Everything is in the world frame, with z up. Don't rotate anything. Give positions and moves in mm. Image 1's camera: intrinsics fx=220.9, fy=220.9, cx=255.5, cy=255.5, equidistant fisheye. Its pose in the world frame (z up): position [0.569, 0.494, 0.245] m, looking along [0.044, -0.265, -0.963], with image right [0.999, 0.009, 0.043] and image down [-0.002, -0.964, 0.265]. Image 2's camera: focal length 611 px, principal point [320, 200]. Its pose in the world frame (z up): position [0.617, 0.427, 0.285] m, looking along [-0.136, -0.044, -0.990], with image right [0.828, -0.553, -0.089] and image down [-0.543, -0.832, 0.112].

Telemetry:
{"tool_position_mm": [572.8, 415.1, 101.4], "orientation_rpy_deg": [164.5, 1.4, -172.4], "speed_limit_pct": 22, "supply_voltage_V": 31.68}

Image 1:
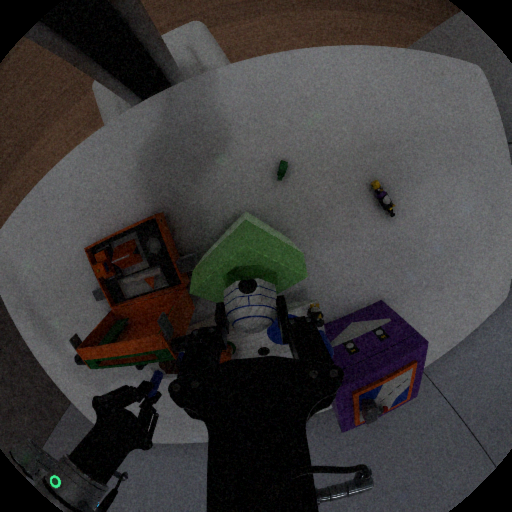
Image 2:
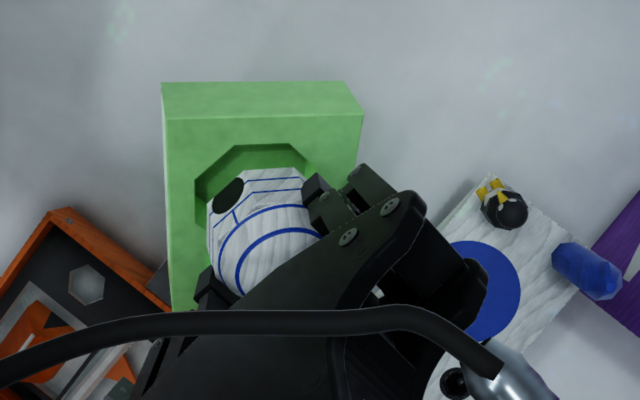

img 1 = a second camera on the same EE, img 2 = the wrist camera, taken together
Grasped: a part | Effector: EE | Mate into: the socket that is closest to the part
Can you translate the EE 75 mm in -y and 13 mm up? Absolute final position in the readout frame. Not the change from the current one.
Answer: [572.8, 340.1, 114.4]

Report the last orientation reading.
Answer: [164.5, 1.4, -172.4]
